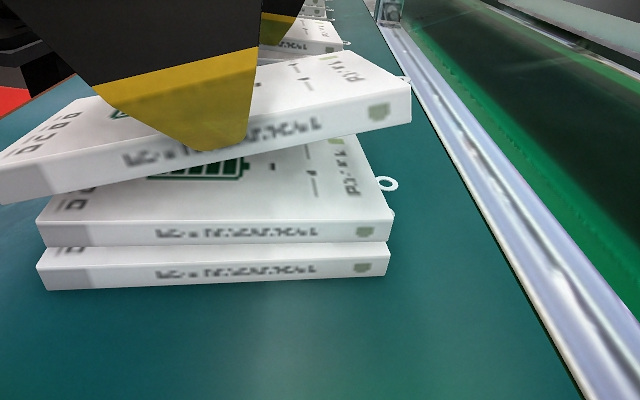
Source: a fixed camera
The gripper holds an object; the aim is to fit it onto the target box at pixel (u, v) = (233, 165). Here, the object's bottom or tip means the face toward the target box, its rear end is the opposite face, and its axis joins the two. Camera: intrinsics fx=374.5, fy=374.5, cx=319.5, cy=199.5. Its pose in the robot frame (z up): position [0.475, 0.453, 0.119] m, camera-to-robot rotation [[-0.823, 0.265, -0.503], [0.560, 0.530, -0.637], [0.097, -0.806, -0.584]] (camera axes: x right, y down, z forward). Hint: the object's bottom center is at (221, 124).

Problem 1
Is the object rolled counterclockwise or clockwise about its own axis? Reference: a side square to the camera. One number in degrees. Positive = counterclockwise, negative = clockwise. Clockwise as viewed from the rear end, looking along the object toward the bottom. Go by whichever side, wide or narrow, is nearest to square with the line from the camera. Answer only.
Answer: -7

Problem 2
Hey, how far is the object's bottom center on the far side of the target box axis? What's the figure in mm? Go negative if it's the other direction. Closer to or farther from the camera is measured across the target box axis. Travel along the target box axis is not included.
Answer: -5.5

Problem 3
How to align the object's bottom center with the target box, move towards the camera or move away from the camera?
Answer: Away

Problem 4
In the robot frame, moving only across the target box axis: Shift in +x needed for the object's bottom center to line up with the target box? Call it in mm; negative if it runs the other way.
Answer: -5.8

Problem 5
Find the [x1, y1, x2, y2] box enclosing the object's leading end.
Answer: [0, 76, 412, 206]

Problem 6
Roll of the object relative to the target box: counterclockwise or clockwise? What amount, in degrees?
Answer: 4° counterclockwise

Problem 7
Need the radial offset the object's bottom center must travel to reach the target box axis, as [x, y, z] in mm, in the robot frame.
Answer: [-5.8, -3.6, 0.0]

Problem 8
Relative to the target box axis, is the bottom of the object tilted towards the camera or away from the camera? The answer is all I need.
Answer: Towards

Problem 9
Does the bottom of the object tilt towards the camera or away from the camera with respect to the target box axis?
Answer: Towards

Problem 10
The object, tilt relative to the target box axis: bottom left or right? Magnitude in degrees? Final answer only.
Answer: 12° right

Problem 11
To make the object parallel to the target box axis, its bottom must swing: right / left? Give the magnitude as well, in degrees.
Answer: 12° left

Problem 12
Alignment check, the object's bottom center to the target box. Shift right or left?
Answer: Right

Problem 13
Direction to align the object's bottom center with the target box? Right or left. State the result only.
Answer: Right

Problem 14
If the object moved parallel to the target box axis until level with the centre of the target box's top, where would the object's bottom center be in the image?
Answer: (224, 172)

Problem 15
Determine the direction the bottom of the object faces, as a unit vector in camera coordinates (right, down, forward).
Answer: [0.14, 0.85, 0.51]

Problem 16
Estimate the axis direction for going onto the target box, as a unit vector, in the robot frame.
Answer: [0.00, 0.00, -1.00]
